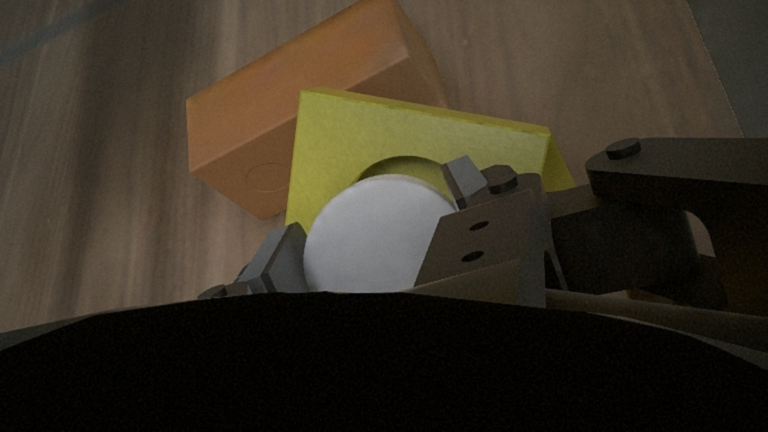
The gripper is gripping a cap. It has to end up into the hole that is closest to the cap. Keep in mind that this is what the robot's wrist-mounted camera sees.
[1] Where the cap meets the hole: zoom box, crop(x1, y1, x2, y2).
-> crop(270, 20, 620, 370)
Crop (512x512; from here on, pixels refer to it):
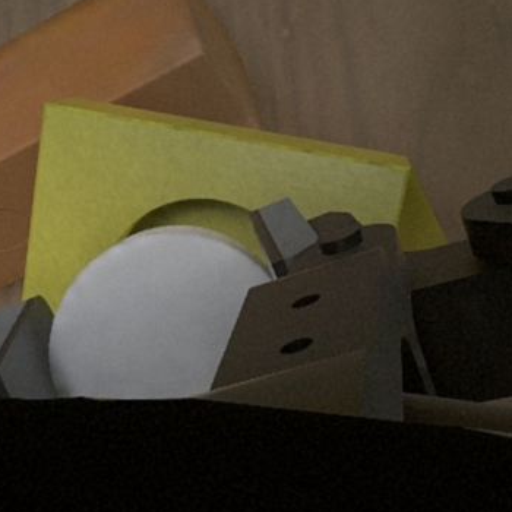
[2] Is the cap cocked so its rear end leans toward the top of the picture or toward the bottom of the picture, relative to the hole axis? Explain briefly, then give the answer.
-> Leading end at (179, 336)
10 mm back along its center line: (175, 347)
If it were straight, that would be at (166, 355)
The difference has a component of 8.3 px toward the top of the picture
At about 6.2 px/mm, that's 8.3 / 6.2 = 1.3 mm
Its rear end leans asin(1.3 / 10) = 7° that way, so its leading end points toward the bottom of the picture
So: Up
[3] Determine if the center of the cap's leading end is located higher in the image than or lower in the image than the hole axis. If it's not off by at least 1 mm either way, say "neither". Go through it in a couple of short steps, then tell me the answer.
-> Leading end at (179, 336), hole at (202, 303)
Gap along the axis ≈ 35.5 mm
Pushed straight in, it lands at (213, 284)
Its miss has a component of 19.4 px toward the top of the picture
Scale that way ≈ 4.82 px/mm
Offset = 19.4 / 4.82 = 4.0 mm
So: Higher
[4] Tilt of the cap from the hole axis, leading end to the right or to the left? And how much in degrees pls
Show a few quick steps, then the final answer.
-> Leading end at (179, 336)
10 mm back along its center line: (175, 347)
If it were straight, that would be at (166, 355)
The difference has a component of 8.9 px to the right
At about 6.39 px/mm, that's 8.9 / 6.39 = 1.4 mm
Its rear end leans asin(1.4 / 10) = 8° that way, so its leading end points to the left
So: Left, 8°
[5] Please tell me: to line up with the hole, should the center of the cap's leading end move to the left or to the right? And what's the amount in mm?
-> Left, 2.3 mm
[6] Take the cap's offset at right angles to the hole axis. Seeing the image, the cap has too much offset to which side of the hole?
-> The right
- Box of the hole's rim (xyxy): [100, 198, 308, 403]
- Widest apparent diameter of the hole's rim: 212 px
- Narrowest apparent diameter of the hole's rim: 200 px
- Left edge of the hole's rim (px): (100, 297)
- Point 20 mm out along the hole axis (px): (183, 332)
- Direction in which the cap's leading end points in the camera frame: [0.07, -0.11, 0.99]
